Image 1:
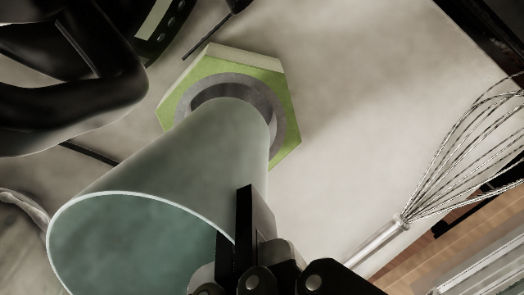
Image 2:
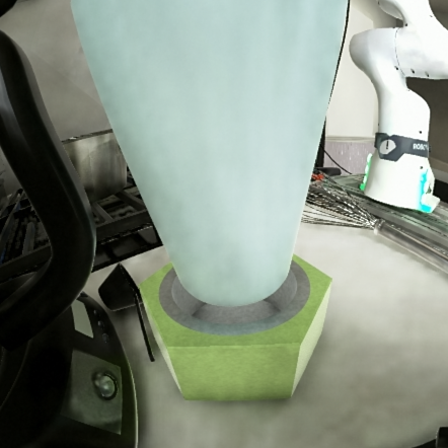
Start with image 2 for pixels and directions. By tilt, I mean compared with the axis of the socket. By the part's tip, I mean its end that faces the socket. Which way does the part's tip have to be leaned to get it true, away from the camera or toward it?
Toward
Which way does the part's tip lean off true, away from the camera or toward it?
Away
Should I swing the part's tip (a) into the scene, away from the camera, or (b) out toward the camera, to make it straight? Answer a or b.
b
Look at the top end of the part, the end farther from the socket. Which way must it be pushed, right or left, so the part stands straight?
Right
